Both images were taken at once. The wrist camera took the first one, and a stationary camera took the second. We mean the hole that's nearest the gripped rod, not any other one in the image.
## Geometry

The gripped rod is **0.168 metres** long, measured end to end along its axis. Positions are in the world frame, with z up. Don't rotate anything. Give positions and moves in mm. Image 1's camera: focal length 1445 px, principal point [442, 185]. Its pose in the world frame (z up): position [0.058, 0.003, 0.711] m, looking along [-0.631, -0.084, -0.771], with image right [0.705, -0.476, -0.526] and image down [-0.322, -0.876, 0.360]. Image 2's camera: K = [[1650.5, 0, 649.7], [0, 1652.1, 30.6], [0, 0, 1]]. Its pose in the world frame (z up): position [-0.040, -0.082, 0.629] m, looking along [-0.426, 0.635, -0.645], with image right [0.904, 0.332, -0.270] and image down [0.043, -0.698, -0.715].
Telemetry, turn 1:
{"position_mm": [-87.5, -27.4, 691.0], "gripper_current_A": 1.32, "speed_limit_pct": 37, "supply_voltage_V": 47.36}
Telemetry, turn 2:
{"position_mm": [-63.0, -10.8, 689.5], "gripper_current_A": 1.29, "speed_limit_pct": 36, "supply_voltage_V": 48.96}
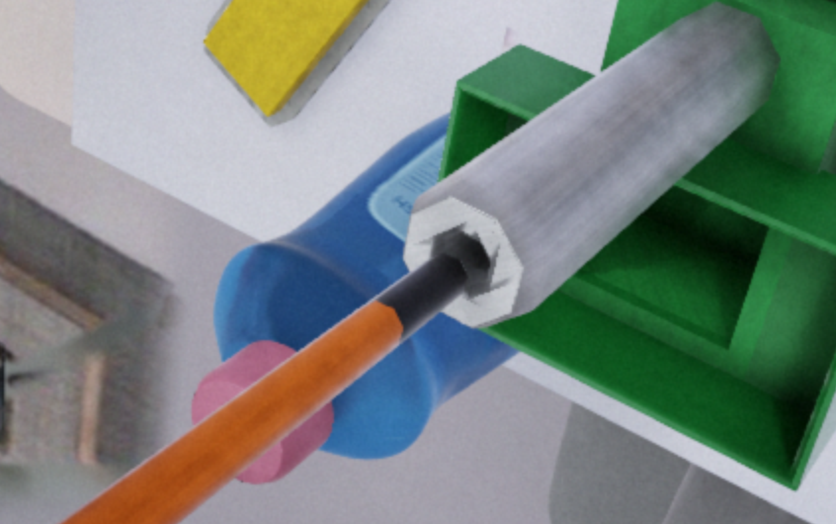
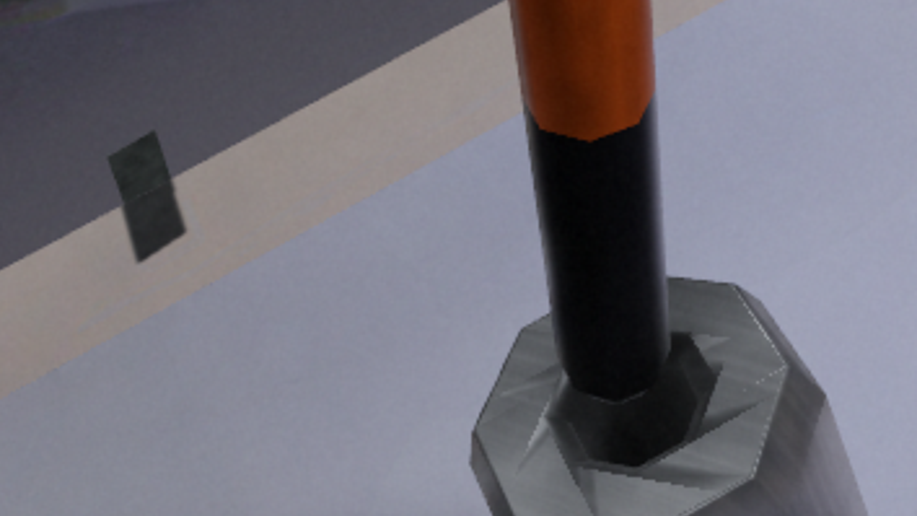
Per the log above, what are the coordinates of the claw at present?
[-63.0, -10.8, 689.5]

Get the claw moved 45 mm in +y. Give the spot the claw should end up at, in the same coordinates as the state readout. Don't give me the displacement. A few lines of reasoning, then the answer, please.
Now at [-63.0, -10.8, 689.5]
Move by [0.0, 45.0, 0.0]
x: -63.0 + 0.0 = -63.0
y: -10.8 + 45.0 = 34.2
z: 689.5 + 0.0 = 689.5
=> [-63.0, 34.2, 689.5]

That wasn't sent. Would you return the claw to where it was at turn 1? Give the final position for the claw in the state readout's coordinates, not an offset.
[-87.5, -27.4, 691.0]
